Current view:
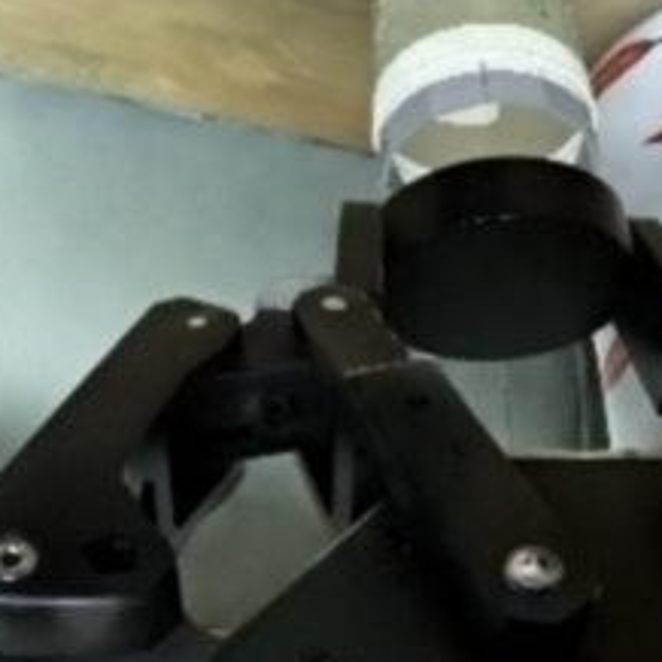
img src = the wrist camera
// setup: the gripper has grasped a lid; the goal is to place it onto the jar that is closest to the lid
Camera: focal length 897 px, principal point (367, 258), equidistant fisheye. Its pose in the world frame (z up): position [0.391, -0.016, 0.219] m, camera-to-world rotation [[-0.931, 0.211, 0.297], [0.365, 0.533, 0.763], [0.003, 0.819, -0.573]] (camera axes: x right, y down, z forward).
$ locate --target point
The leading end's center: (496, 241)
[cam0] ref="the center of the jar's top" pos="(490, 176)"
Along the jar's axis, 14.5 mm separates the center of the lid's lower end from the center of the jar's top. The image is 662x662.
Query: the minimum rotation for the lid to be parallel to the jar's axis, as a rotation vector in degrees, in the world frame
[0, 1, 0]
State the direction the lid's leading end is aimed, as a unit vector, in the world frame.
[0.01, 0.00, -1.00]
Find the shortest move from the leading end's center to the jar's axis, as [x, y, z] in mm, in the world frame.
[-0.6, -1.8, 0.0]
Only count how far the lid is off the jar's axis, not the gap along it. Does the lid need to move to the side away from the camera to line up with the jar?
No
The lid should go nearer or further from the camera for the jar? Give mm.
Nearer, 1.9 mm.
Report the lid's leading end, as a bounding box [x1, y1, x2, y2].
[365, 155, 626, 310]
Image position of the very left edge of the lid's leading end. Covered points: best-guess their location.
(366, 256)
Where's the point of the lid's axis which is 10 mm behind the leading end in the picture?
(501, 285)
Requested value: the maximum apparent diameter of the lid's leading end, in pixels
263 px
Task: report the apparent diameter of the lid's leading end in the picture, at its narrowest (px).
153 px
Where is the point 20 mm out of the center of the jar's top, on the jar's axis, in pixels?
(499, 259)
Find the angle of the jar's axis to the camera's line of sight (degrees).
50°
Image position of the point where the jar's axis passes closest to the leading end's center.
(497, 235)
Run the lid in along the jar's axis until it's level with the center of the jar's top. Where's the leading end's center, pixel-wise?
(490, 183)
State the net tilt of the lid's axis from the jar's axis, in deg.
1°
